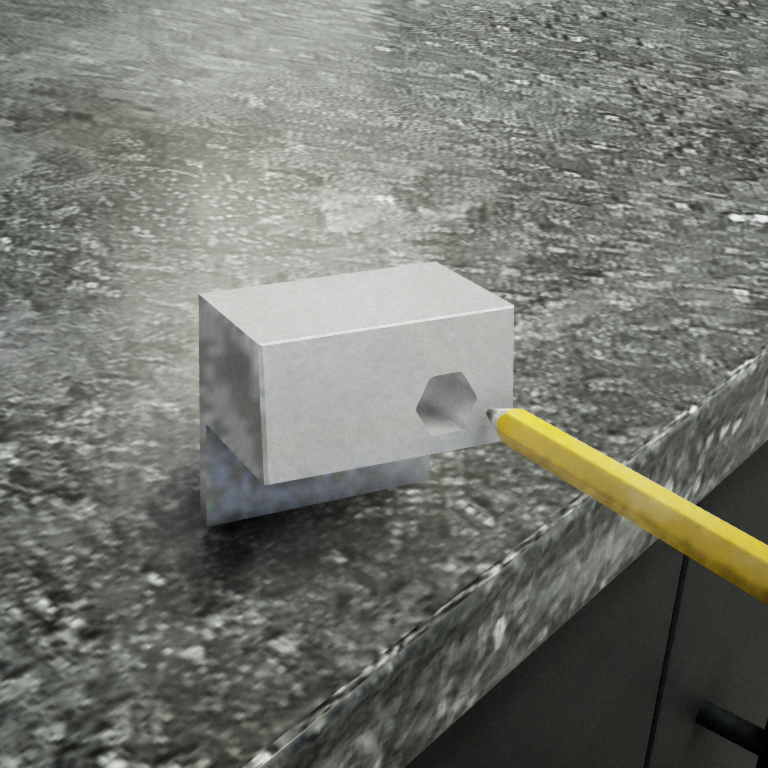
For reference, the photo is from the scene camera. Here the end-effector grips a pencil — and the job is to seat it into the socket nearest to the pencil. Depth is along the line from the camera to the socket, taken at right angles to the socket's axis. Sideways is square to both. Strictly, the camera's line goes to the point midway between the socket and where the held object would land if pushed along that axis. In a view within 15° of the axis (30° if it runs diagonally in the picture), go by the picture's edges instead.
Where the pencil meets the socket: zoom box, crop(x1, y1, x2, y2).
crop(340, 280, 590, 530)
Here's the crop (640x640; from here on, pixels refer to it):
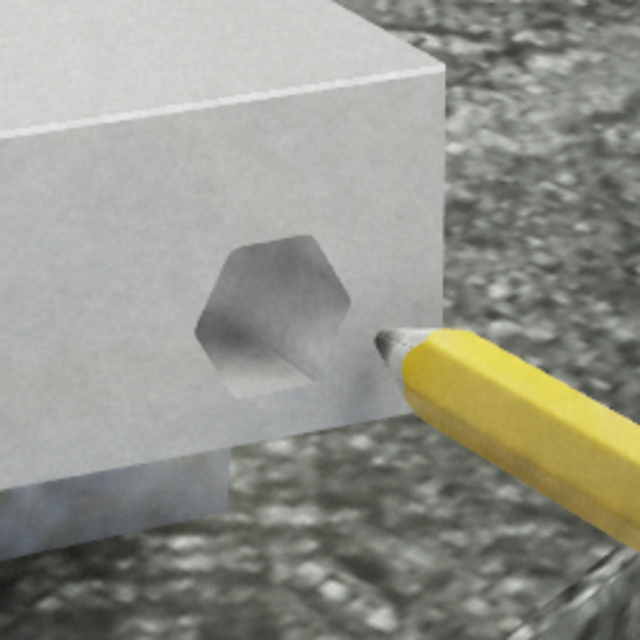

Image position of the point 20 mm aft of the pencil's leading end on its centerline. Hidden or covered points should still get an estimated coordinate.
(501, 408)

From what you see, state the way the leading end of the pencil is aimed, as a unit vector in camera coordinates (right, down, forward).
[-0.38, -0.24, 0.90]

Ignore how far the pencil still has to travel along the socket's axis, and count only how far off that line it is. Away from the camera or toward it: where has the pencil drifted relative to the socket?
Away from it

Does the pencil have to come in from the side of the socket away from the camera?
Yes

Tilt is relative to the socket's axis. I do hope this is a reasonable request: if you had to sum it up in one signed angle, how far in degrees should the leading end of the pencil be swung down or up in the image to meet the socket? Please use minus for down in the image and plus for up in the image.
+2°

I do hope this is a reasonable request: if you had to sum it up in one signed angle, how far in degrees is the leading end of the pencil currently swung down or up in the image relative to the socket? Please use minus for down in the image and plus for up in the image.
-2°

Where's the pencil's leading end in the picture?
(383, 339)

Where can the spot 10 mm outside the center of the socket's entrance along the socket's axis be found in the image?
(331, 358)

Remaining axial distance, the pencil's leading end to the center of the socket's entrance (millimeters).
2.1 mm

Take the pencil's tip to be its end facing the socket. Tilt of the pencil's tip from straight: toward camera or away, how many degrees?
Away, 4°

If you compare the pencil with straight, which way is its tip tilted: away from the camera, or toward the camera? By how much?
Away from the camera, 4 degrees

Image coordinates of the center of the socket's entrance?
(273, 316)
